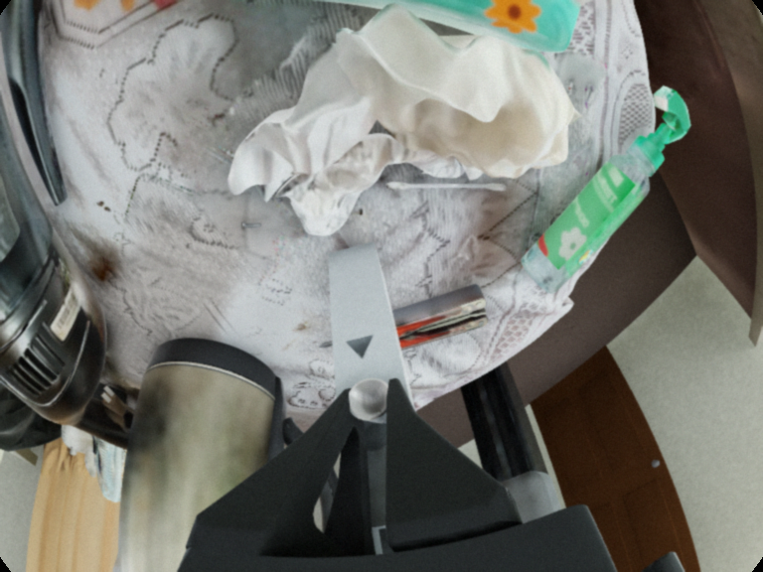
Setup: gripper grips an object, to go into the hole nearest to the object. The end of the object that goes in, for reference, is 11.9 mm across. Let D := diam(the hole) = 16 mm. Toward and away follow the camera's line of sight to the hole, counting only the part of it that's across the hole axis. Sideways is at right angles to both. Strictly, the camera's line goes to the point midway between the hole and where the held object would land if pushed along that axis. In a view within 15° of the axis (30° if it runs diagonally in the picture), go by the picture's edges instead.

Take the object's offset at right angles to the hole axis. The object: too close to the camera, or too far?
Too far
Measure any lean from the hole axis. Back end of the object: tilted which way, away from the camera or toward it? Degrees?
Toward the camera, 2°
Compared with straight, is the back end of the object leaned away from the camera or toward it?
Toward the camera
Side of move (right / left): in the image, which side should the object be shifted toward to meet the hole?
Left
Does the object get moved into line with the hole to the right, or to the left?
left
